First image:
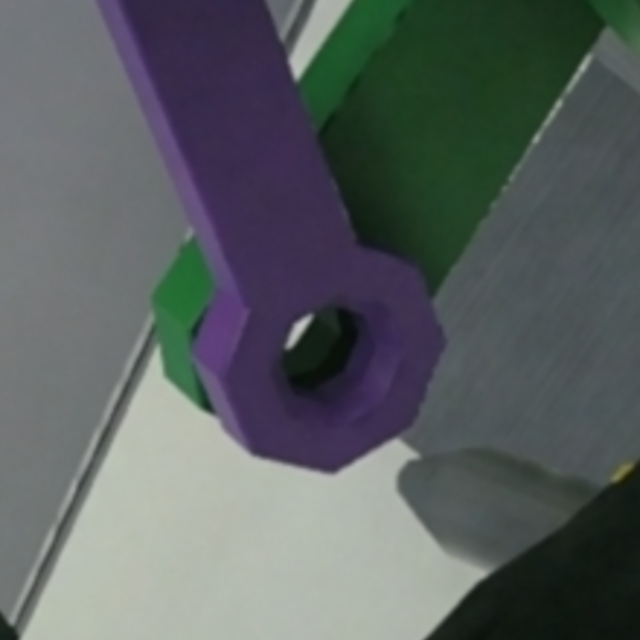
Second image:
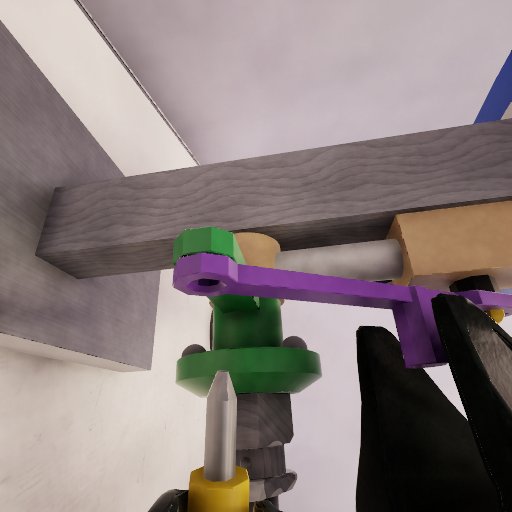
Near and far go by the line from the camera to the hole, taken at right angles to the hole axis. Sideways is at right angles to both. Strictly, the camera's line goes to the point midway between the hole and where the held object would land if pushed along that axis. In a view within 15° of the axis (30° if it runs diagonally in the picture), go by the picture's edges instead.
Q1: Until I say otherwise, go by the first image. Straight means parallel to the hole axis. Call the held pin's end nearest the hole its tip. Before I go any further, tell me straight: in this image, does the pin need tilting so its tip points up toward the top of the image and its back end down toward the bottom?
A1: Yes
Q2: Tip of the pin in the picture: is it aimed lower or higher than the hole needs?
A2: lower
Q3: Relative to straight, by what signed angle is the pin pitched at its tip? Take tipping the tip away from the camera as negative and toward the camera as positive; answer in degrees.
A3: +4°
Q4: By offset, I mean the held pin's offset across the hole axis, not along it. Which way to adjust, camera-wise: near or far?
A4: Far.
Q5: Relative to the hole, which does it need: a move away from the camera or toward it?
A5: away
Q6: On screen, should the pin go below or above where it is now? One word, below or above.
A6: above
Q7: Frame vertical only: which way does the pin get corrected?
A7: Toward the top
